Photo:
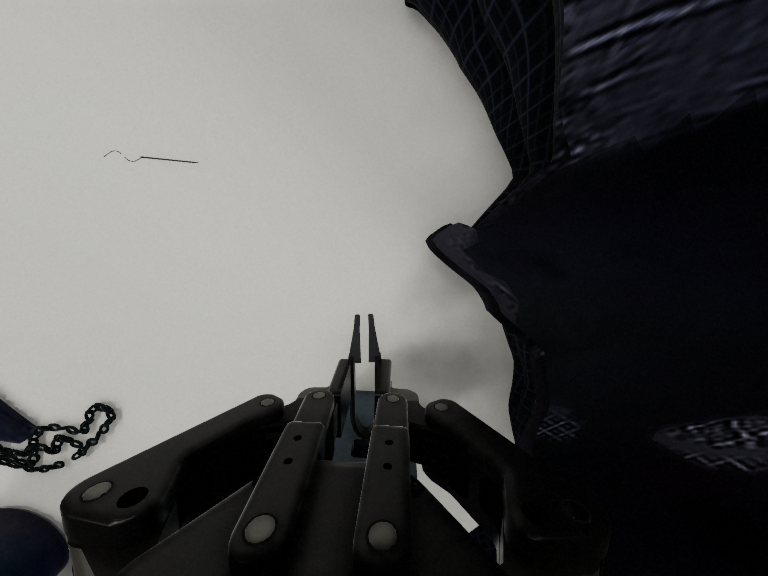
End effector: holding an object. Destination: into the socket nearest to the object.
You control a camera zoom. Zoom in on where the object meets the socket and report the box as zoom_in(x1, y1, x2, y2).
zoom_in(290, 320, 440, 470)
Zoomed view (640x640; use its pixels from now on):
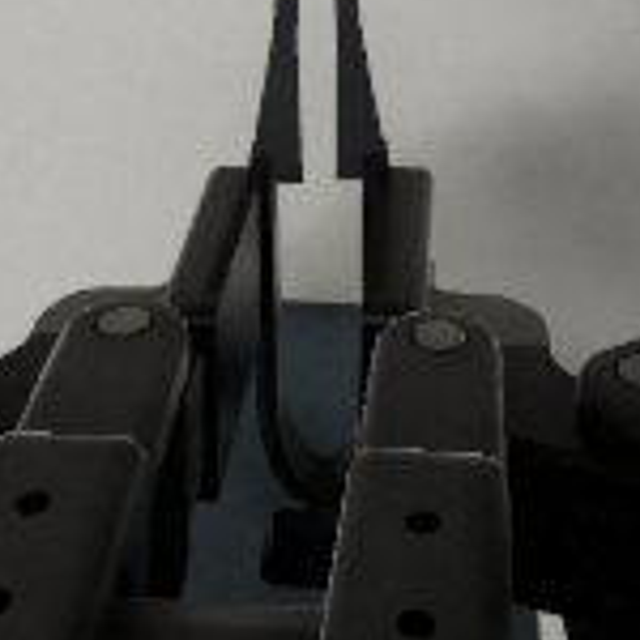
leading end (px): [324, 490]
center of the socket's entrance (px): [347, 549]
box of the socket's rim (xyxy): [255, 507, 433, 595]
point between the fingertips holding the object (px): [321, 239]
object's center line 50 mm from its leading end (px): [319, 175]
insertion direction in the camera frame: [-0.03, 0.97, 0.25]
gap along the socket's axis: 2.6 mm
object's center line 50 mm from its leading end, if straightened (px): [331, 161]
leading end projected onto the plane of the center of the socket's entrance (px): [323, 506]
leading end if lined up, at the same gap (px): [348, 532]
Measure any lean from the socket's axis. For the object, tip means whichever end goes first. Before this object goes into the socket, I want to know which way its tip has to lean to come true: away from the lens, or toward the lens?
Toward the lens
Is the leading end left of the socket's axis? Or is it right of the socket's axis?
left
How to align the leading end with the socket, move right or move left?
right
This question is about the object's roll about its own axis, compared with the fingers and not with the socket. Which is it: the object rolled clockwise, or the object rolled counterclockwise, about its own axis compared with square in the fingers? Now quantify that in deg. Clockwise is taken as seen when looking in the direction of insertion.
counterclockwise, 1 degree
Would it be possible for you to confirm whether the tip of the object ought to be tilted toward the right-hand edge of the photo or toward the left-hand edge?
It ought to be tilted toward the left-hand edge.
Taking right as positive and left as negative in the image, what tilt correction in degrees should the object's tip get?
-2°
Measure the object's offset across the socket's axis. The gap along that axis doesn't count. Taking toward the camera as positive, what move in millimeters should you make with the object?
7.5 mm
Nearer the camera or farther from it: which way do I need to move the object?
Nearer the camera.
